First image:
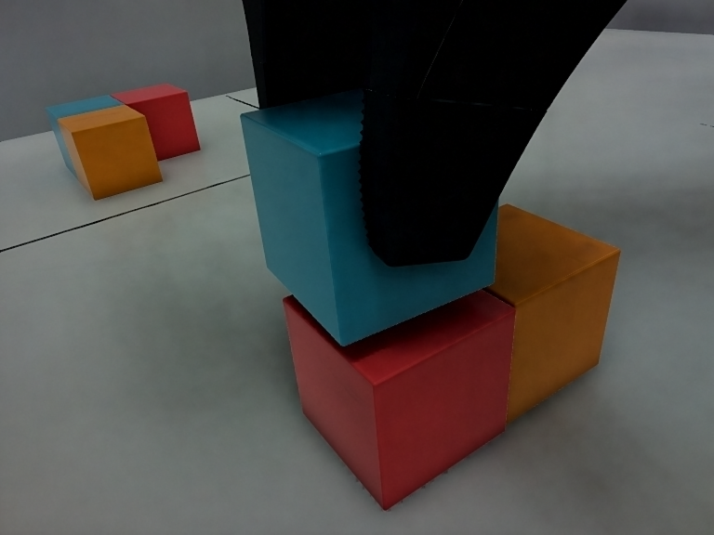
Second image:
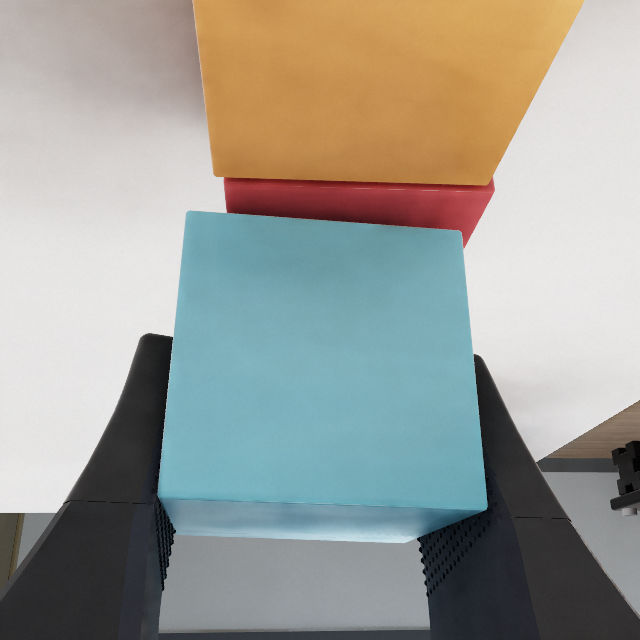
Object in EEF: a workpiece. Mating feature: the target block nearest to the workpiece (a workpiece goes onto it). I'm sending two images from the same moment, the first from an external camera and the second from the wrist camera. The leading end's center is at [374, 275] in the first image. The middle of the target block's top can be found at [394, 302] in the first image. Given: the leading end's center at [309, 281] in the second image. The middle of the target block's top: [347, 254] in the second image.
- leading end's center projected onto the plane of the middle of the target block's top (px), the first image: [375, 292]
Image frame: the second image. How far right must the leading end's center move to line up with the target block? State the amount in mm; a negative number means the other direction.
7
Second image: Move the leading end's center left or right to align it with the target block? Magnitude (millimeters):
right, 7 mm
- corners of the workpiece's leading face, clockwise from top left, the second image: [182, 207], [462, 228], [398, 333], [192, 322]
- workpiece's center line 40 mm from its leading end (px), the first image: [361, 108]
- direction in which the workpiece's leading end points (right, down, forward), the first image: [0.08, 0.87, 0.49]
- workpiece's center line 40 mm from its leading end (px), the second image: [306, 526]
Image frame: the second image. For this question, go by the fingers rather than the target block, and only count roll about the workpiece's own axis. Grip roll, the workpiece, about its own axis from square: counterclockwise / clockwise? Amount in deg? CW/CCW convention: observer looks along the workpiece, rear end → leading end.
counterclockwise, 1.0°
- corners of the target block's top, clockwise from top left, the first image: [279, 298], [407, 245], [518, 308], [374, 386]
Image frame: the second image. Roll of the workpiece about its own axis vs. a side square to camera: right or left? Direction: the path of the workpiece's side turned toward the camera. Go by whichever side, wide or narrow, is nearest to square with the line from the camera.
right
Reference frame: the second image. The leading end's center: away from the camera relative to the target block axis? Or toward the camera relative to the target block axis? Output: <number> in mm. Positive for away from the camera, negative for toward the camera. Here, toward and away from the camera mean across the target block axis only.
0
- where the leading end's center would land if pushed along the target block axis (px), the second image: [309, 256]
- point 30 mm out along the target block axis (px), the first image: [388, 185]
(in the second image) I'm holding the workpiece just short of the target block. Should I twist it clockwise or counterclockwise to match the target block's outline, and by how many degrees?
Counterclockwise, 3.9 degrees.
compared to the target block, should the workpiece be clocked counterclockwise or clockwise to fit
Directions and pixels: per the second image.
counterclockwise
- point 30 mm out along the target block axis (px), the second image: [352, 426]
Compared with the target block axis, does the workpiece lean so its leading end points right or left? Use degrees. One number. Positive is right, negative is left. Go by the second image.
0.9
